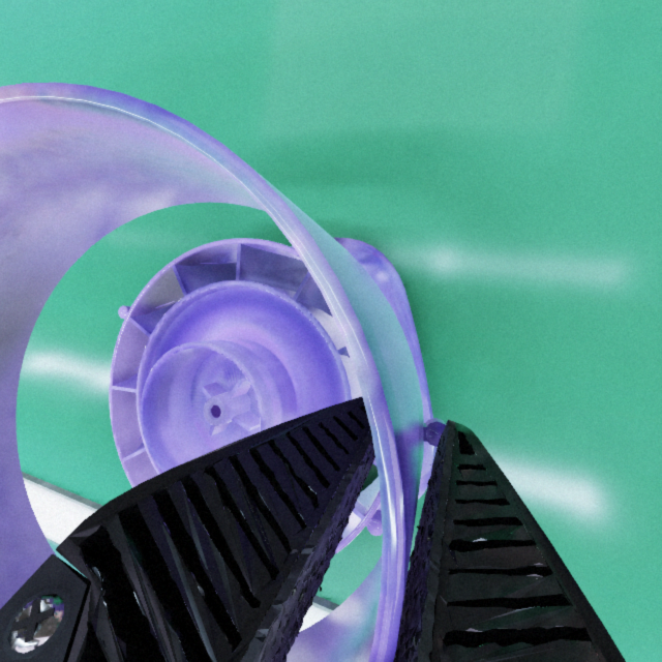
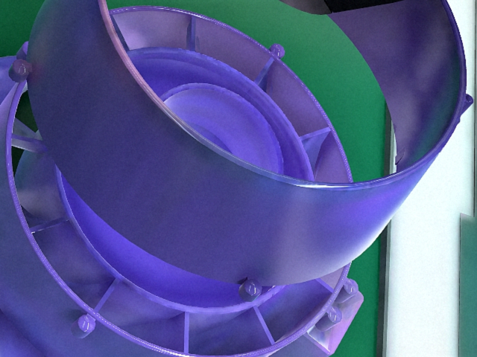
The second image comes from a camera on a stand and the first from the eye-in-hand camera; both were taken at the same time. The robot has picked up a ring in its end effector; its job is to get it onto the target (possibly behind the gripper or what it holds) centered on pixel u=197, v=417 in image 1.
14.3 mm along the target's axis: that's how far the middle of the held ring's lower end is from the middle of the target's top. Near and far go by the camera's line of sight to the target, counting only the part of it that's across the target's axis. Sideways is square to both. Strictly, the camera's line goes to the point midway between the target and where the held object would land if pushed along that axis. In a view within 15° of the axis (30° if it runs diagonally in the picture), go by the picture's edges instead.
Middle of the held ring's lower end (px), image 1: (189, 418)
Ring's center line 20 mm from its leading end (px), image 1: (135, 438)
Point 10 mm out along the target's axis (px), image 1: (174, 426)
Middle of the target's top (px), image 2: (215, 153)
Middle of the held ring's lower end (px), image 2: (222, 105)
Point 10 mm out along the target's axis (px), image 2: (229, 140)
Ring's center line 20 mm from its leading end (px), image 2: (248, 68)
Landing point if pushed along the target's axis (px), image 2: (202, 124)
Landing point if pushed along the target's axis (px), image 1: (221, 407)
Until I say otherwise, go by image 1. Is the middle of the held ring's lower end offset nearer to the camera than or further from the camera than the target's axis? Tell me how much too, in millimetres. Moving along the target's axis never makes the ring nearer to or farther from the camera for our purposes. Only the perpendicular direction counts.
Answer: 10.3 mm nearer
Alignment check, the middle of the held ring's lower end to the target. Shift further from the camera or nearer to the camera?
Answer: Further
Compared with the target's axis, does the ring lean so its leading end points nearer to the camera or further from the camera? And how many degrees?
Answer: 8 degrees further
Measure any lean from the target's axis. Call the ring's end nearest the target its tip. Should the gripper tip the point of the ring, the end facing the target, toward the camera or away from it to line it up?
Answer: Toward the camera
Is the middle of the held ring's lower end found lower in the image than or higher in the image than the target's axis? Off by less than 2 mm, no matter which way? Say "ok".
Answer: ok
